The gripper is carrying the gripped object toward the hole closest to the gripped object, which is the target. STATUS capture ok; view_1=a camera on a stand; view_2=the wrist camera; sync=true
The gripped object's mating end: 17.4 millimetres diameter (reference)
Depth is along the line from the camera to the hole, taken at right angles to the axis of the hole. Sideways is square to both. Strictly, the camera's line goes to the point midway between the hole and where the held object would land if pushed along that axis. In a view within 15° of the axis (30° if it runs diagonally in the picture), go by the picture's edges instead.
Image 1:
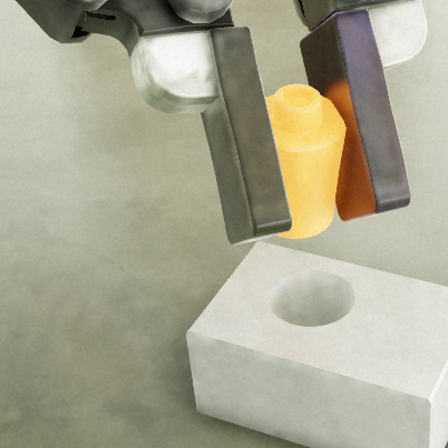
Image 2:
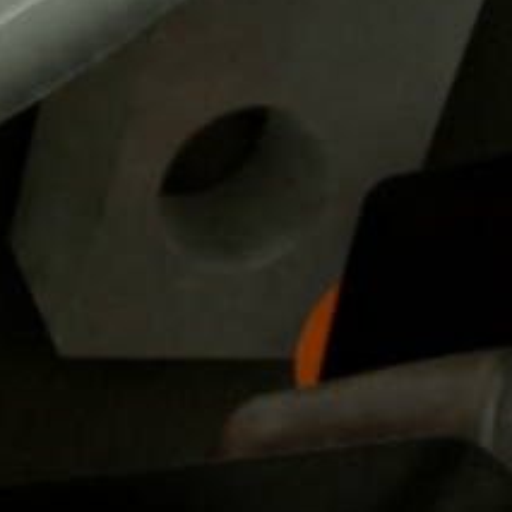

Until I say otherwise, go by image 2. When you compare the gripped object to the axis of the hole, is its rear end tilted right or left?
right

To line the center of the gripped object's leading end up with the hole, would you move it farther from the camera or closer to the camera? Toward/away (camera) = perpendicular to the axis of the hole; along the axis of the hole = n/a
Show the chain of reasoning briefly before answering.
Image 2: leading end at (374, 341), hole at (248, 192)
Image 1: leading end at (294, 212), hole at (311, 297)
Let g be the gap along the axis, d the offset away from image 2's camera, and s the offset to the right in image 2
s ≈ 0.3 mm
In image 2 it looks 16.5 mm out along the axis: 0.59 g + 0.81 d = 16.5
In image 1 it looks 17.1 mm out along the axis: 0.76 g - 0.28 d - 0.59 s = 17.1
Solving: g = 23.8 mm, d = 3.0 mm
=> closer
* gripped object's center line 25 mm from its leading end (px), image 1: (297, 110)
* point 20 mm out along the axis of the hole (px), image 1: (308, 222)
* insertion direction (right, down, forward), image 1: [0.05, 0.81, 0.58]
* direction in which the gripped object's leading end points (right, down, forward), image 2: [-0.55, -0.39, 0.74]
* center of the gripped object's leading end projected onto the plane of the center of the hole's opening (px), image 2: (265, 209)
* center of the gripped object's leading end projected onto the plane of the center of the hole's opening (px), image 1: (299, 303)
